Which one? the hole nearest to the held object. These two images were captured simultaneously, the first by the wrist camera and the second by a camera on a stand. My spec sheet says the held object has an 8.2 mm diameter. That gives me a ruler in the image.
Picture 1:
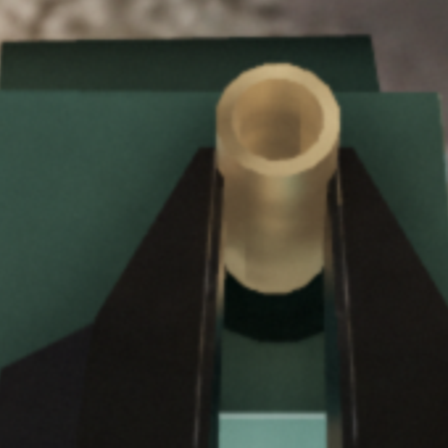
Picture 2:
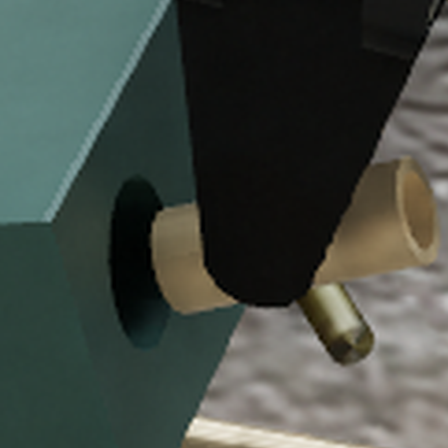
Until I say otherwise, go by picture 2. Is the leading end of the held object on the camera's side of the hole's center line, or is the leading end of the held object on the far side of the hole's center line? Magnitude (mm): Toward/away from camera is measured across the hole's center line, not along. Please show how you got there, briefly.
Picture 2: leading end at [174, 261], hole at [141, 263]
Picture 1: leading end at [274, 241], hole at [275, 261]
Let g be the gap along the axis, d the offset away from picture 2's camera, and s the offset downward in picture 2
s ≈ 0.0 mm
In picture 2 it looks 2.6 mm out along the axis: 0.93 g + 0.36 d = 2.6
In picture 1 it looks -0.2 mm across the axis (right is positive): -0.89 d + 0.46 s = -0.2
Solving: g = 2.7 mm, d = 0.2 mm
=> 0.2 mm to the far side
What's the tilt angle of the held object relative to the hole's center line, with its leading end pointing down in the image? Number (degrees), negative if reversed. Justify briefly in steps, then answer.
Leading end at [174, 261]
20 mm back along its center line: [409, 212]
If it were straight, that would be at [419, 248]
The difference has a component of 36.3 px up in the image
At about 13.1 px/mm, that's 36.3 / 13.1 = 2.8 mm
Its tail end leans asin(2.8 / 20) = 8° that way, so its leading end points down in the image
=> 8
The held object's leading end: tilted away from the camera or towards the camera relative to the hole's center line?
Away
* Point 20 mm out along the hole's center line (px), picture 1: [286, 110]
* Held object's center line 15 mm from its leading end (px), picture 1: [276, 155]
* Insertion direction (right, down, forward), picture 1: [-0.02, 0.66, 0.75]
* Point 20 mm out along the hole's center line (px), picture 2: [384, 250]
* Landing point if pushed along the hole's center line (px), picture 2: [142, 263]
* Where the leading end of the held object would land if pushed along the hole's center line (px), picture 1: [272, 260]
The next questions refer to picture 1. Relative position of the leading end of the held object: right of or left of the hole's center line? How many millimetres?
0.2 mm left
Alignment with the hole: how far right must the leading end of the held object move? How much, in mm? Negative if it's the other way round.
0.2
